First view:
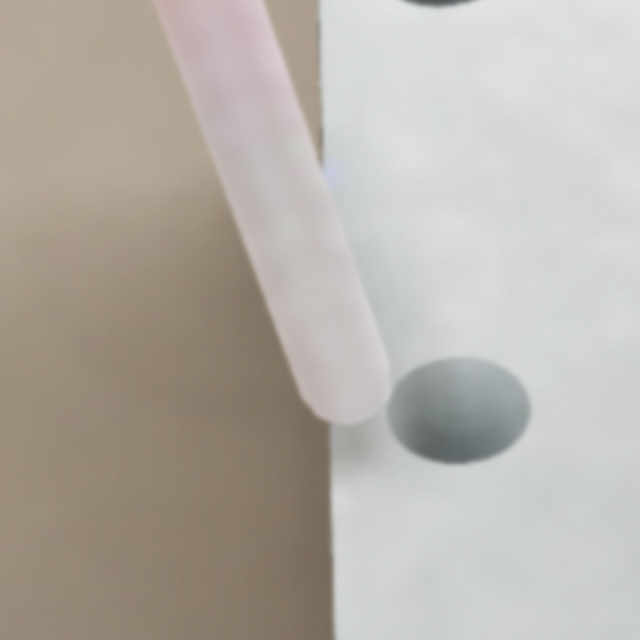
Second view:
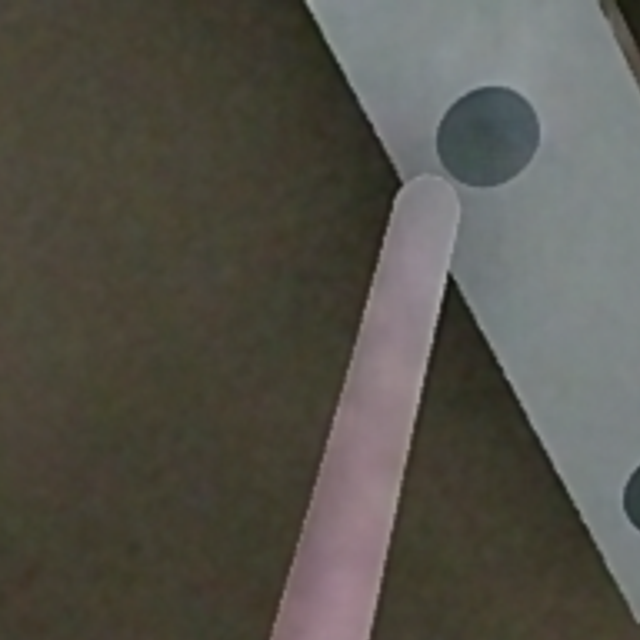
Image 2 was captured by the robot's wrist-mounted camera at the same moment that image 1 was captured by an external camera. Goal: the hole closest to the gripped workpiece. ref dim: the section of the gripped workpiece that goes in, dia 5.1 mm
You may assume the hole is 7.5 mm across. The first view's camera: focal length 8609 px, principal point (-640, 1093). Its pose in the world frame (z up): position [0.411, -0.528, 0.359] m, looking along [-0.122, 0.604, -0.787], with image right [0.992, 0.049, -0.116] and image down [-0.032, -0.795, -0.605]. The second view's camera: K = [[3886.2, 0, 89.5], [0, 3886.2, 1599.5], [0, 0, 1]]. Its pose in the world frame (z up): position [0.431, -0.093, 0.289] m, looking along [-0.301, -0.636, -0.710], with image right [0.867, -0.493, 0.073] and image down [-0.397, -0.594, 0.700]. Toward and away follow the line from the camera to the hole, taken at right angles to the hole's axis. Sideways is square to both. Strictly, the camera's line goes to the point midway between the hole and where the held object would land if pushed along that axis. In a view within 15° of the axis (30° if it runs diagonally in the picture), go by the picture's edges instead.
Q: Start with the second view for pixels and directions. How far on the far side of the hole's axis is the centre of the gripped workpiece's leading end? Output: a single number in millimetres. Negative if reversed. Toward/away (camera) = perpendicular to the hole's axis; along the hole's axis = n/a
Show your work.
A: The second view: leading end at (430, 197), hole at (488, 137)
The first view: leading end at (354, 406), hole at (458, 410)
Let g be the gap along the axis, d the offset away from the second view's camera, and s the offset to the right in the second view
s ≈ -5.2 mm
In the second view it looks 2.3 mm out along the axis: 0.44 g + 0.9 d + 0.02 s = 2.3
In the first view it looks 0.4 mm out along the axis: 0.67 g - 0.74 d - 0.11 s = 0.4
Solving: g = 1.7 mm, d = 1.8 mm
=> 1.8
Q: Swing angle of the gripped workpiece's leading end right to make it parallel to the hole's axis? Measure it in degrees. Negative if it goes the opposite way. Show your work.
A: Leading end at (430, 197)
50 mm back along its center line: (339, 561)
If it were straight, that would be at (537, 547)
The difference has a component of 192.0 px left
At about 15.98 px/mm, that's 192.0 / 15.98 = 12.0 mm
Its rear end leans asin(12.0 / 50) = 14° that way, so its leading end points right
=> -14
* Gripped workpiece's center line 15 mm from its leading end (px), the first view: (279, 198)
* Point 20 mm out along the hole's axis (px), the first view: (452, 147)
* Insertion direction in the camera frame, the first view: [0.12, 0.61, 0.79]
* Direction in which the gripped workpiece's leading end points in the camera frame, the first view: [0.33, 0.66, 0.68]
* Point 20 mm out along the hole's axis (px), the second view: (530, 263)
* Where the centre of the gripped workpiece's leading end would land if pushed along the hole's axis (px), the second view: (427, 186)
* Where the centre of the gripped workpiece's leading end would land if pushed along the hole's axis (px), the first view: (355, 428)
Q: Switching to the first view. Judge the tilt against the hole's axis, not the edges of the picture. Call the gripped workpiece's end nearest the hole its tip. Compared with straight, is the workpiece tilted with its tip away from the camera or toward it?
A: It's tilted with its tip toward the camera.
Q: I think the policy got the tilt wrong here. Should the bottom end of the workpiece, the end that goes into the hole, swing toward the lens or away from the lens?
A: away
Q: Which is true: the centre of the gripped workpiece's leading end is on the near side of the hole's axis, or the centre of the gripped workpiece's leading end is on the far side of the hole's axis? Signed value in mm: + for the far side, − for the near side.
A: -1.0
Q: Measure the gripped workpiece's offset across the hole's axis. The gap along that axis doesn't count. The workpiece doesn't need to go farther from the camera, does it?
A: Yes, it does.
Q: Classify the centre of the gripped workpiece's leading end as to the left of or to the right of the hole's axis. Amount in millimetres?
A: 5.4 mm left
